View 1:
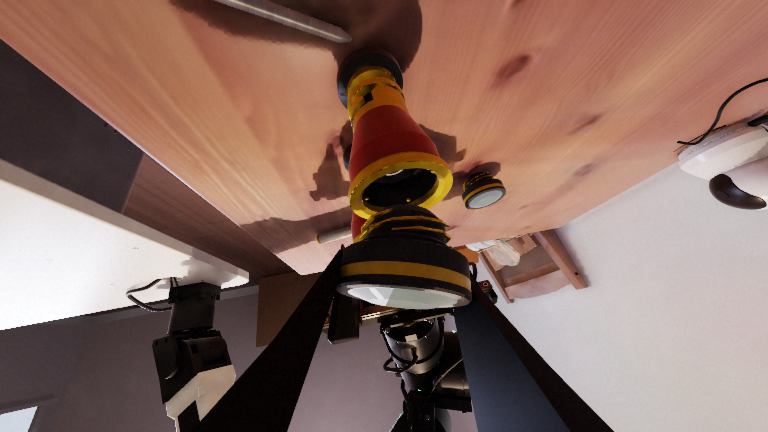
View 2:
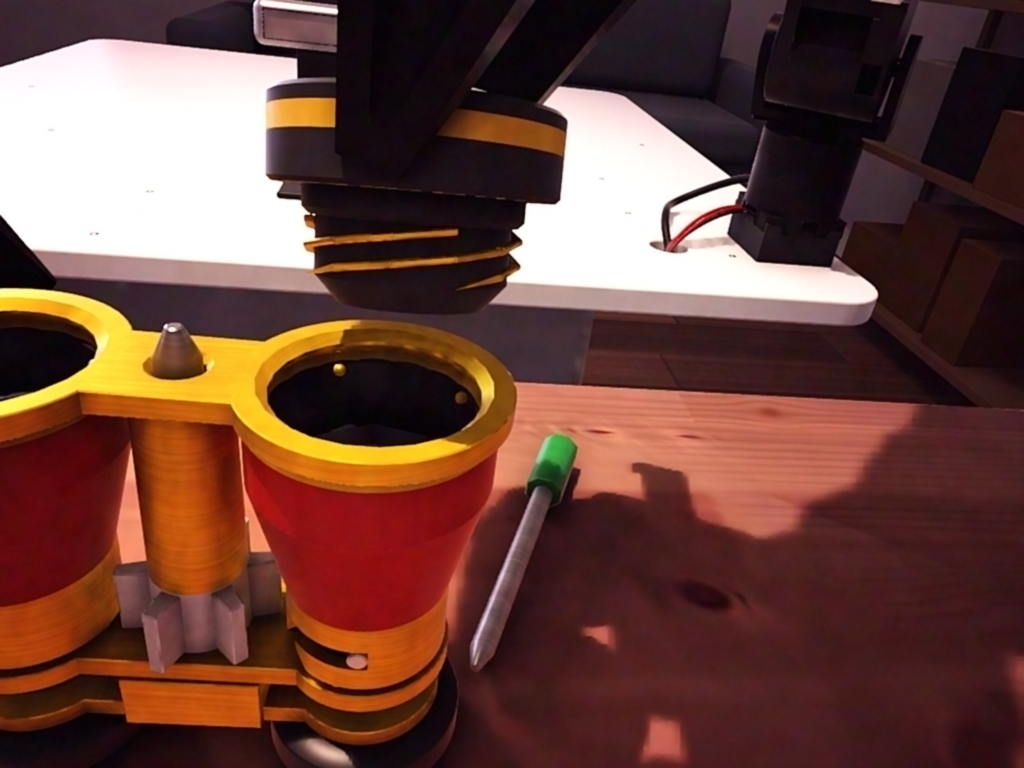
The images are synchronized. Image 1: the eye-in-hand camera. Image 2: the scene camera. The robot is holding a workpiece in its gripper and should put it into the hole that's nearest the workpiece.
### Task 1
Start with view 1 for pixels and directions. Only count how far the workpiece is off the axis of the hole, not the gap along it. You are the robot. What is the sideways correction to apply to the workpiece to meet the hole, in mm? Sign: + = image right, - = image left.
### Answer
+0.9 mm
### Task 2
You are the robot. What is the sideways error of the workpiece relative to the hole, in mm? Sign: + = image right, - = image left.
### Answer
-0.9 mm
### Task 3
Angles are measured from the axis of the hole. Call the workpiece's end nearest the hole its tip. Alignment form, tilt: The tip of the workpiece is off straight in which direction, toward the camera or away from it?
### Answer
The tip is off straight by 4° away from the camera.
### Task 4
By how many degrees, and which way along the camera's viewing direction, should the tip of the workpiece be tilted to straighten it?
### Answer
4° toward the camera
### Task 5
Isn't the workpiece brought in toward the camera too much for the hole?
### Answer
Yes
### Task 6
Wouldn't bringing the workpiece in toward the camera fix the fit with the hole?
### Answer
No
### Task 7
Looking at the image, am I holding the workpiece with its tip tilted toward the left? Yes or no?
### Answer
No
